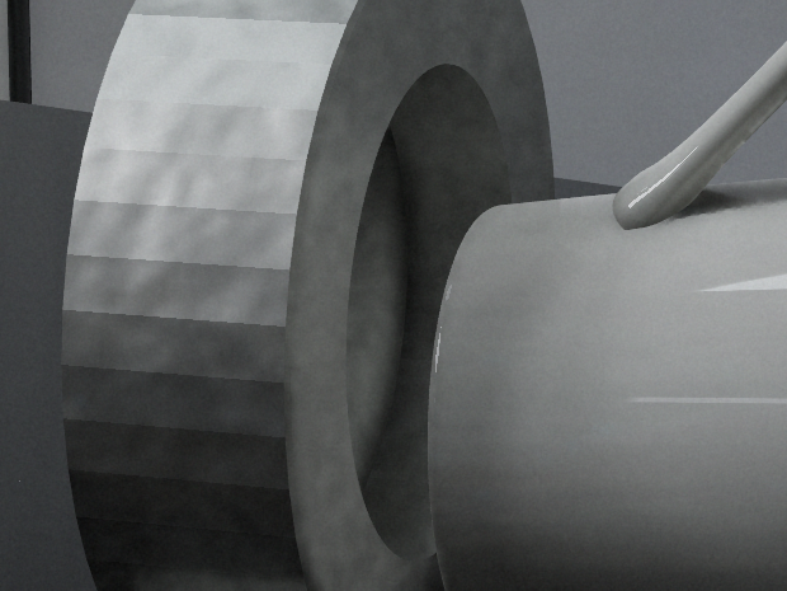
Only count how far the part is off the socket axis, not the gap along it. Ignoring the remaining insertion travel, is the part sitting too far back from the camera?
No.

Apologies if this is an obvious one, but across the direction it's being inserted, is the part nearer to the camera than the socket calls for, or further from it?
nearer

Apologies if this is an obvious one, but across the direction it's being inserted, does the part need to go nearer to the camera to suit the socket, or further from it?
further

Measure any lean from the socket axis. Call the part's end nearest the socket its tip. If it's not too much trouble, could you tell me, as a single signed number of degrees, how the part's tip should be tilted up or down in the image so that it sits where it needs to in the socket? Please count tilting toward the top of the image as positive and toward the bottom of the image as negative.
+4°

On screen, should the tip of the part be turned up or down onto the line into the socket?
up

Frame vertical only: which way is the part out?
Toward the bottom

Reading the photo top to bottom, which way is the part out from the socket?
Toward the bottom
